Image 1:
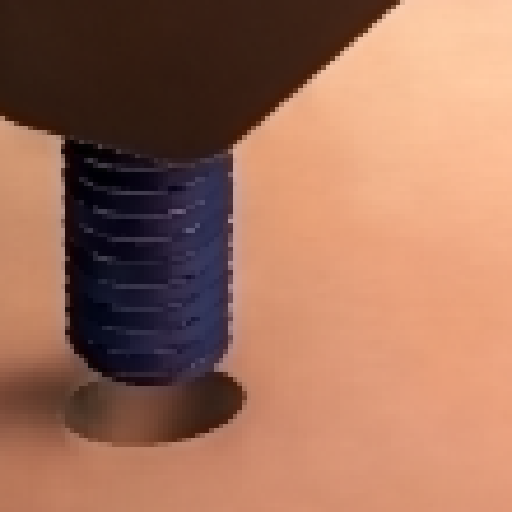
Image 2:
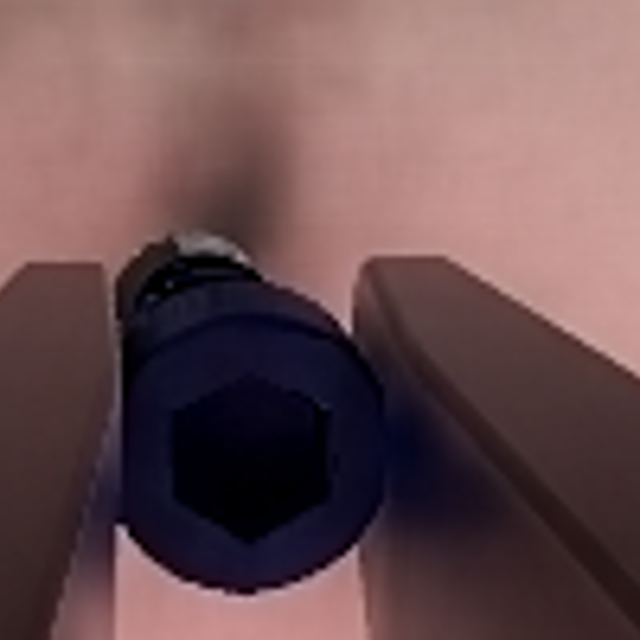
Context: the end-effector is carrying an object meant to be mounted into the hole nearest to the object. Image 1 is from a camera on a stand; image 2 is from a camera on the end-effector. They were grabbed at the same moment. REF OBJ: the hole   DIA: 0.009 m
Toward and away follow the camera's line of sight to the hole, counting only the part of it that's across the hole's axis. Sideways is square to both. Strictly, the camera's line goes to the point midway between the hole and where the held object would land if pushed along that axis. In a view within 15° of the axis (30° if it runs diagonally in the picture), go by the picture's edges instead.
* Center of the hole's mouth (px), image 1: (153, 401)
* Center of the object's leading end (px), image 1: (148, 339)
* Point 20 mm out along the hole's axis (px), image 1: (119, 18)
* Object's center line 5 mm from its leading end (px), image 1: (148, 255)
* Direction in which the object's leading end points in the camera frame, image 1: [-0.04, 0.88, 0.47]
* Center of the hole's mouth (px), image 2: (187, 314)
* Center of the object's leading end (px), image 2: (203, 322)
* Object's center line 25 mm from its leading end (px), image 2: (243, 436)
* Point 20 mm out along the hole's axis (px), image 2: (308, 361)
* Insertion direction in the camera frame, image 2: [-0.17, 0.02, 0.99]
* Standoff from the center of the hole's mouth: 3.4 mm
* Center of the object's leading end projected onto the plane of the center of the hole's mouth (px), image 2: (185, 315)
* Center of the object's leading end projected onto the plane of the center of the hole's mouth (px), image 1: (154, 402)

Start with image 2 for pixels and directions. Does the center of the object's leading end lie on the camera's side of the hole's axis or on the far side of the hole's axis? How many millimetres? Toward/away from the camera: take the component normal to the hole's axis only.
Camera's side, 0.1 mm

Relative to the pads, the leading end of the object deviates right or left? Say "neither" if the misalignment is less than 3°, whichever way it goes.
neither

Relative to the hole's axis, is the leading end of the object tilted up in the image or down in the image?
Up

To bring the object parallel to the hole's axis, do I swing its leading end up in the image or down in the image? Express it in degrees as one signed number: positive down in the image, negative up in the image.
9

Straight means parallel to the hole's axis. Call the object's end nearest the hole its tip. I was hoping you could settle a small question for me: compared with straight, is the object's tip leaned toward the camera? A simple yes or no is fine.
No

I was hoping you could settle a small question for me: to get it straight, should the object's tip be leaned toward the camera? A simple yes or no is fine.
Yes
